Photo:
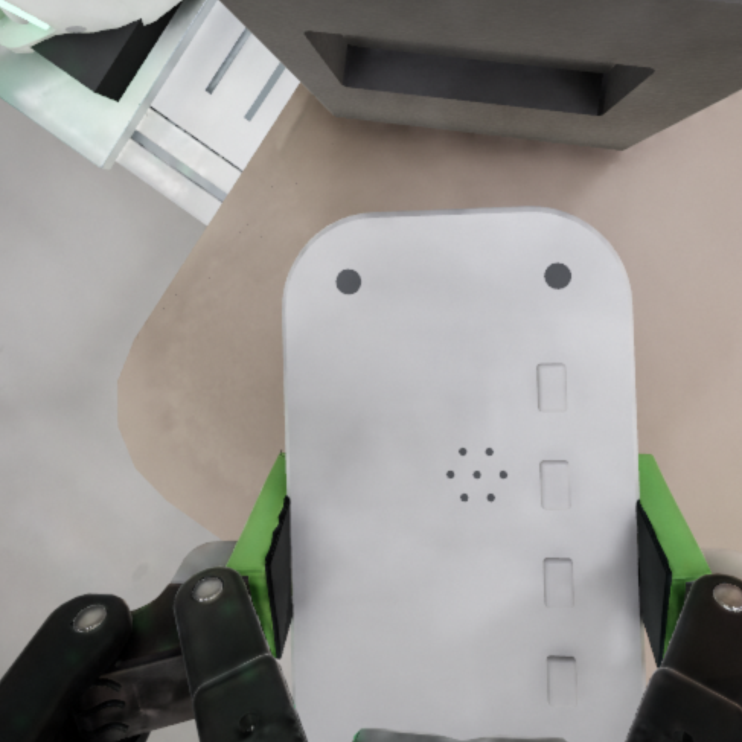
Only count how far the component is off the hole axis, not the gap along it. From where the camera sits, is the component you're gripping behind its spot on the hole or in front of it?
Behind
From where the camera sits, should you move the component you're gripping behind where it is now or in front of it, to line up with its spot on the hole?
In front
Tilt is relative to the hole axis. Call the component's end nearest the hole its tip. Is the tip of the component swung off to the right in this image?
No.
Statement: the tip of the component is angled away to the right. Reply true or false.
false
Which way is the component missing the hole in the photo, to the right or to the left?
It's missing it to the left.
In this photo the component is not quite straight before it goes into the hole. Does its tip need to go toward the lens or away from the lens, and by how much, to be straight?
Toward the lens, 3°
